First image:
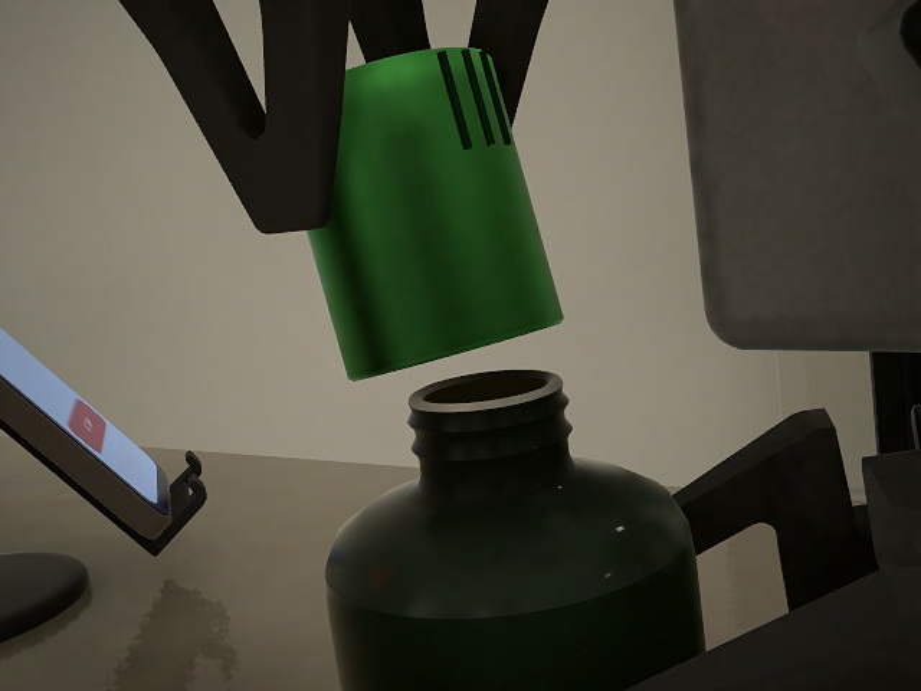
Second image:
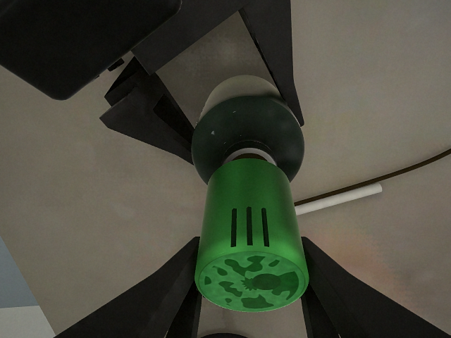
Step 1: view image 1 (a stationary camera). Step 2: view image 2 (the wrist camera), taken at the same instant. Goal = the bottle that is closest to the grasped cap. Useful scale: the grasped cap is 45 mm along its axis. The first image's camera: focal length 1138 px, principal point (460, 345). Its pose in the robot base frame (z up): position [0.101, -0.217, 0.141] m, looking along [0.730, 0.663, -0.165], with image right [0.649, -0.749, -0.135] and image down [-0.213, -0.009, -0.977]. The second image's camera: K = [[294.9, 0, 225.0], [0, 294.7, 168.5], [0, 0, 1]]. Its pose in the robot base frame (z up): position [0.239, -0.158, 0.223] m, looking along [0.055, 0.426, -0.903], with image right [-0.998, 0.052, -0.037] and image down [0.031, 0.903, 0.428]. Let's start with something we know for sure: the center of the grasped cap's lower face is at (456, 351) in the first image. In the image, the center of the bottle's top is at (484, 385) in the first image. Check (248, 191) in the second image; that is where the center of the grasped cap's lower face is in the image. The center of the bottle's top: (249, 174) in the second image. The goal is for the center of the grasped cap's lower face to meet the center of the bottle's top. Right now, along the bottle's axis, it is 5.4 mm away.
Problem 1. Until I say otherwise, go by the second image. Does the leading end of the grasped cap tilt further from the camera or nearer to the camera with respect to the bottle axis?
nearer
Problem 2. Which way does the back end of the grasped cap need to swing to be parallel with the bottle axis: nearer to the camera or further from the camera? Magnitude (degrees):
nearer, 11.4°
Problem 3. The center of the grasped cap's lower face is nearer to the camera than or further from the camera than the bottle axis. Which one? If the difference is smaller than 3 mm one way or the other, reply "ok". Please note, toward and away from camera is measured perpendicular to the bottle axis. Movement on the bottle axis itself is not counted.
further
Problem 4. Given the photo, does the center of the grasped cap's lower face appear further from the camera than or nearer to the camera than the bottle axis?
further
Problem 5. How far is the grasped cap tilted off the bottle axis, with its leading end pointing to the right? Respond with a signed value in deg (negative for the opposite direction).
1.5
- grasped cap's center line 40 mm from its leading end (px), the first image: (390, 115)
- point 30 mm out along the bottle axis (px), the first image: (459, 200)
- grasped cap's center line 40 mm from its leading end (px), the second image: (250, 270)
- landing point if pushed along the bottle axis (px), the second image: (248, 185)
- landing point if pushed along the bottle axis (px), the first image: (461, 383)
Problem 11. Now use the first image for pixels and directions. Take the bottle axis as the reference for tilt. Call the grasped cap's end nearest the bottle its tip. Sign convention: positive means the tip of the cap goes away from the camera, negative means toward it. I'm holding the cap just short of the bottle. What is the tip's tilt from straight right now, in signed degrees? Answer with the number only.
-8.4
